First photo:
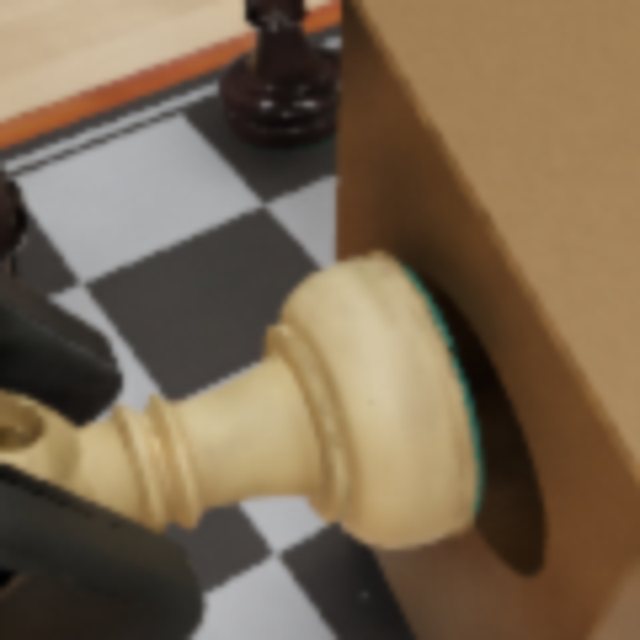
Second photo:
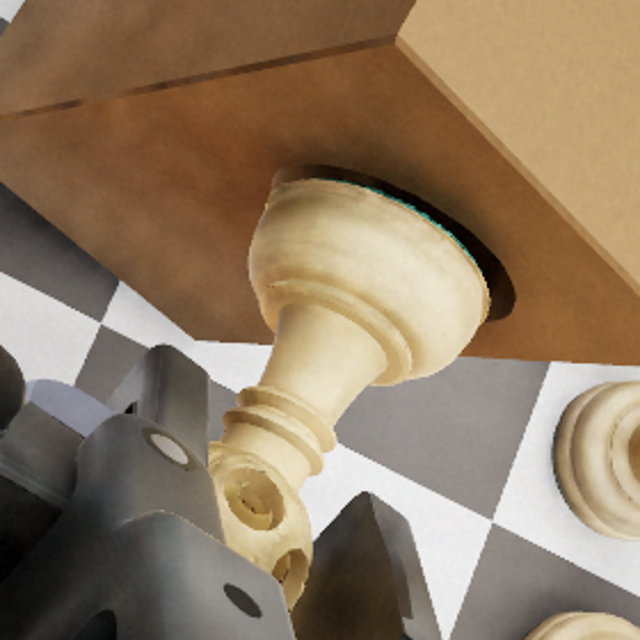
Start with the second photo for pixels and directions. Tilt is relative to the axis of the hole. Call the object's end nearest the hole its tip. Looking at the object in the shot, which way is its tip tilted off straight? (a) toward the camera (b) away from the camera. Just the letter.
b

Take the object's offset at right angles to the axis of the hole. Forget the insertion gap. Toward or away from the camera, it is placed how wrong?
Too much toward the camera

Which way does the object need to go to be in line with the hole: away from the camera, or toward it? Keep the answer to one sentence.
It needs to go away from the camera.

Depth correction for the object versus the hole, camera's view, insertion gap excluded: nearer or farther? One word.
farther
